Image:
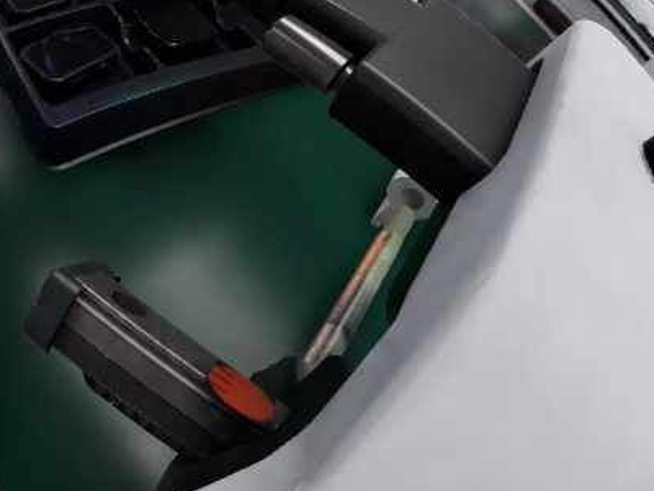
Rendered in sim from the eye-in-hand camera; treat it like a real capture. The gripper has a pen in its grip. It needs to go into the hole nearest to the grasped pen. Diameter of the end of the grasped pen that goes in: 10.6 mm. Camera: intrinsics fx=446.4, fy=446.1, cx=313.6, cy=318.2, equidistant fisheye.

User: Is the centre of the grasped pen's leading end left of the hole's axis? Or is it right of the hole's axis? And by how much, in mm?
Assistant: Right, 0.6 mm
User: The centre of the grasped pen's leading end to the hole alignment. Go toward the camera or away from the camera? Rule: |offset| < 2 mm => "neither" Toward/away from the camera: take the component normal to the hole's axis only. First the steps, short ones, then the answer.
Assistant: Leading end at (405, 212), hole at (411, 198)
Gap along the axis ≈ 18.4 mm
Pushed straight in, it lands at (418, 189)
Its miss has a component of 11.8 px toward the camera
Scale that way ≈ 1.65 px/mm
Offset = 11.8 / 1.65 = 7.2 mm
So: Away
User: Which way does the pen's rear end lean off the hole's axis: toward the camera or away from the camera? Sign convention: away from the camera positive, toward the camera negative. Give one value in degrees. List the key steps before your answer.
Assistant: If it were straight, the pen would be seen about 42° from end-on
It's seen about 47° from end-on
Its rear end leans 47 - 42 = 5° away from the camera, so its leading end points toward the camera
So: +5
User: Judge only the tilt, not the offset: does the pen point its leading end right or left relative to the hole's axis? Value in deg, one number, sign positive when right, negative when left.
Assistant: +1
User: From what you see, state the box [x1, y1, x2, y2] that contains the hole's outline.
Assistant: [398, 187, 424, 209]
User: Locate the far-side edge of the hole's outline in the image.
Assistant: (406, 207)
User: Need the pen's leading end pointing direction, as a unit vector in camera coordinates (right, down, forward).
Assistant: [0.48, -0.77, 0.43]
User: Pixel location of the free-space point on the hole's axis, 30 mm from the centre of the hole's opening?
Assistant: (389, 239)
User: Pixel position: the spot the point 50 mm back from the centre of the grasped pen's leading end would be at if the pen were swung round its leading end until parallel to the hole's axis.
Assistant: (358, 296)
